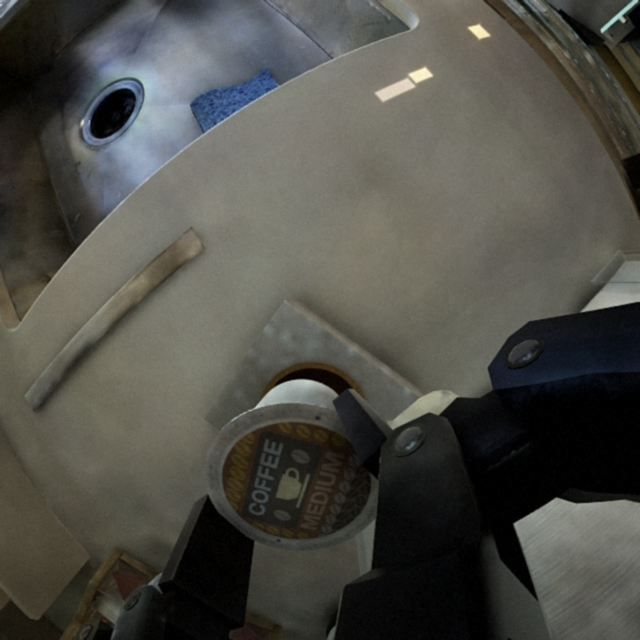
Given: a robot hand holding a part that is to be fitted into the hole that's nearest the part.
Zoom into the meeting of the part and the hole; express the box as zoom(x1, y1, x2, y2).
zoom(190, 340, 390, 540)
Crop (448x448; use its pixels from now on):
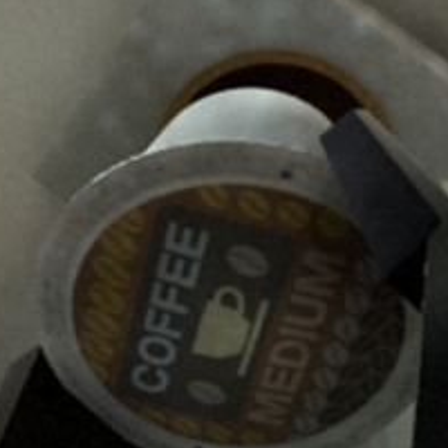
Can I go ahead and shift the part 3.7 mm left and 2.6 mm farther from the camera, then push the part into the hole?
Not yet. That move goes the wrong way. Move the part 3.7 mm right and 2.6 mm farther from the camera. Then slide it straight in.
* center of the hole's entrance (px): [274, 167]
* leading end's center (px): [252, 184]
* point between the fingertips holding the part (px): [227, 290]
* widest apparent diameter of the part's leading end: 207 px
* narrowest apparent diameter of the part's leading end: 185 px
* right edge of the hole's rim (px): [381, 180]
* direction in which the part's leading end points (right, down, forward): [-0.01, -0.10, 0.99]
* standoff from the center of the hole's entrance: 15.8 mm
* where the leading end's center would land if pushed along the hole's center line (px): [257, 153]
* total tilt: 2°
